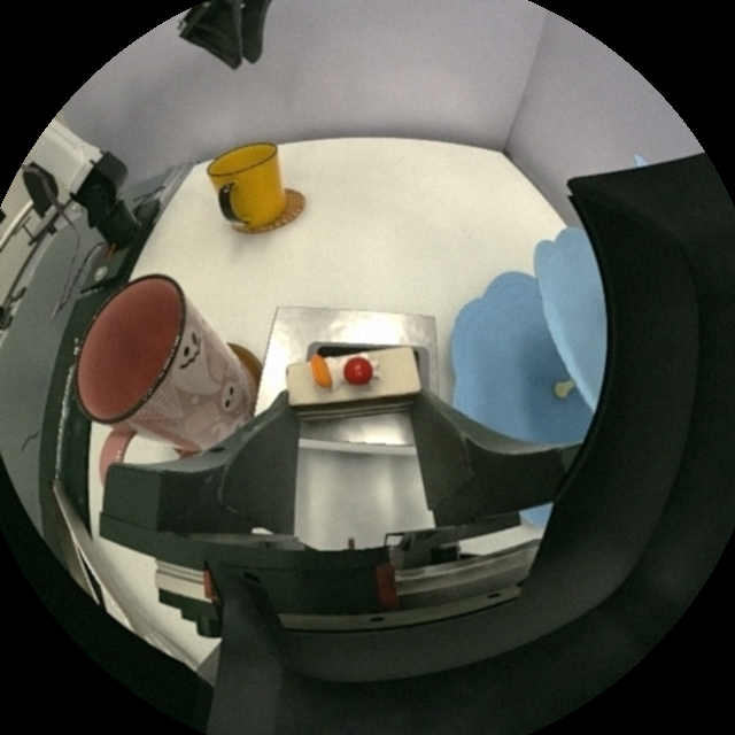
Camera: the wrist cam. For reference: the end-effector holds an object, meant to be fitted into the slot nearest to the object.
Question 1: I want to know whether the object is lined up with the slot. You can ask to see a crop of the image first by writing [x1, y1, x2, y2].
[220, 260, 480, 520]
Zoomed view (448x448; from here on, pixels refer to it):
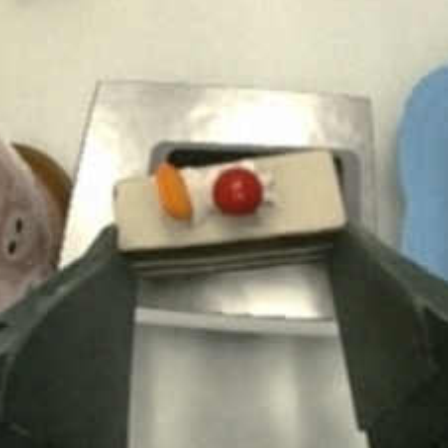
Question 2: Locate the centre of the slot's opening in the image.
(254, 186)
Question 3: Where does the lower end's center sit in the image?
(227, 238)
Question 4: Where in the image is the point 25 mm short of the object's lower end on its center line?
(227, 212)
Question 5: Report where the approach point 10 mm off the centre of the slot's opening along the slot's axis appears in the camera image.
(255, 175)
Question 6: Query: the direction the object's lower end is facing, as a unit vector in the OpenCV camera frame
[-0.05, 0.41, 0.91]
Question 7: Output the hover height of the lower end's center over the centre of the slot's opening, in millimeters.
6.1
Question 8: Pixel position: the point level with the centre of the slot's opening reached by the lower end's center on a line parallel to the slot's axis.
(227, 243)
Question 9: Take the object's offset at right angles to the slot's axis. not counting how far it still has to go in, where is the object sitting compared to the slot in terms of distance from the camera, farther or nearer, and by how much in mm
nearer, 22.5 mm
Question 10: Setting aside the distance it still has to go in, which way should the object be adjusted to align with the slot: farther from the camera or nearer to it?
Farther
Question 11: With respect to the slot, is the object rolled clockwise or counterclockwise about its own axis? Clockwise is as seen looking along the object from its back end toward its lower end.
counterclockwise
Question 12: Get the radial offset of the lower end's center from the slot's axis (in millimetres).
24.2
